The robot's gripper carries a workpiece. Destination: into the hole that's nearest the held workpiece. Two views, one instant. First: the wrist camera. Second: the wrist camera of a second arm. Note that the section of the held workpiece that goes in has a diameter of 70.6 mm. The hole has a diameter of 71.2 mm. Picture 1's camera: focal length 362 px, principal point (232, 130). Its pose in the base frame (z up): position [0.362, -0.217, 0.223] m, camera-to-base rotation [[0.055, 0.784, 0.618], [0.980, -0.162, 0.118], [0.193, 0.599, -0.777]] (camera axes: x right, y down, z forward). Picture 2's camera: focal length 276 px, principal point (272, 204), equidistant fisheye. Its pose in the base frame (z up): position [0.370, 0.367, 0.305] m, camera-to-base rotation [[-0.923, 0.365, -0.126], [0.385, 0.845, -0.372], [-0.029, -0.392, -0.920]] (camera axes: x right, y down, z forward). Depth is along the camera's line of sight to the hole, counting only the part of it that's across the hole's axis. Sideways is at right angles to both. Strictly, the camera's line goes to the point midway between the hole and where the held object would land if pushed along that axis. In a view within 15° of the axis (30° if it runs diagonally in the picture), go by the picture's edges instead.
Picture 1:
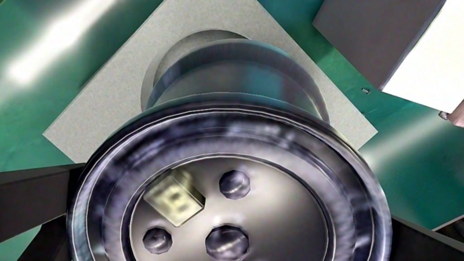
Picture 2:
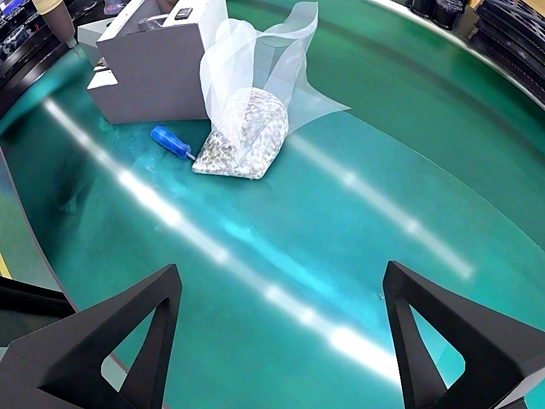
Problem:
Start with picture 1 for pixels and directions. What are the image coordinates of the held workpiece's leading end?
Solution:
(236, 126)

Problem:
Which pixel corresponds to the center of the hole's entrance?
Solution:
(213, 103)

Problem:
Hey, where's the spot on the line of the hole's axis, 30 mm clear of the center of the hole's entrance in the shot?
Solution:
(209, 115)

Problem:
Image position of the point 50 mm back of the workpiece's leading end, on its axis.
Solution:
(231, 197)

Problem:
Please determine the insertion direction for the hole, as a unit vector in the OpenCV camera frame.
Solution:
[0.01, -0.24, 0.97]

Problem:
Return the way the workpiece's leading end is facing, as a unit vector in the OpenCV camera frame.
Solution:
[0.04, -0.40, 0.91]

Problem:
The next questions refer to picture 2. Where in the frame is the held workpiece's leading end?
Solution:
(122, 10)

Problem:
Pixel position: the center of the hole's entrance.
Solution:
(123, 24)

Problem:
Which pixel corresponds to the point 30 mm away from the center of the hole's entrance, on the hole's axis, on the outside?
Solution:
(124, 10)

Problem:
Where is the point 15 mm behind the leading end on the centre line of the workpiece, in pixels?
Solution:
(121, 3)

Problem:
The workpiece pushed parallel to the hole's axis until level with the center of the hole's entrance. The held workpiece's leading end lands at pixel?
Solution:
(120, 25)

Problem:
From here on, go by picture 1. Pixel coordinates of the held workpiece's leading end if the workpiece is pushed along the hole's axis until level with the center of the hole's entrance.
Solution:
(235, 111)

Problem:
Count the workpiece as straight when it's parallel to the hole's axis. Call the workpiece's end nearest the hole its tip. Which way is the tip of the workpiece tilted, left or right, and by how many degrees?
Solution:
Right, 2 degrees

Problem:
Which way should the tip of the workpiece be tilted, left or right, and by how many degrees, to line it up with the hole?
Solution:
Left, 2 degrees

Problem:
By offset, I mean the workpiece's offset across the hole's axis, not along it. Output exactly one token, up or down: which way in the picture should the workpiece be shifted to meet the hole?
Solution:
up

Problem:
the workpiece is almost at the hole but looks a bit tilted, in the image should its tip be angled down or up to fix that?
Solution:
its tip should be angled down.

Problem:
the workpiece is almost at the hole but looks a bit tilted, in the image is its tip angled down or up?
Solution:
its tip is angled up.

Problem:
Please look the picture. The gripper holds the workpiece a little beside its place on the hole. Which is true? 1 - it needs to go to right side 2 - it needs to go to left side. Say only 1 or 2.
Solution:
2

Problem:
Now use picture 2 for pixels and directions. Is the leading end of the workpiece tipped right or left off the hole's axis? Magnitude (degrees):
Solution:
Right, 9°

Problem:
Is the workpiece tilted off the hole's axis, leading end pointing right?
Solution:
Yes
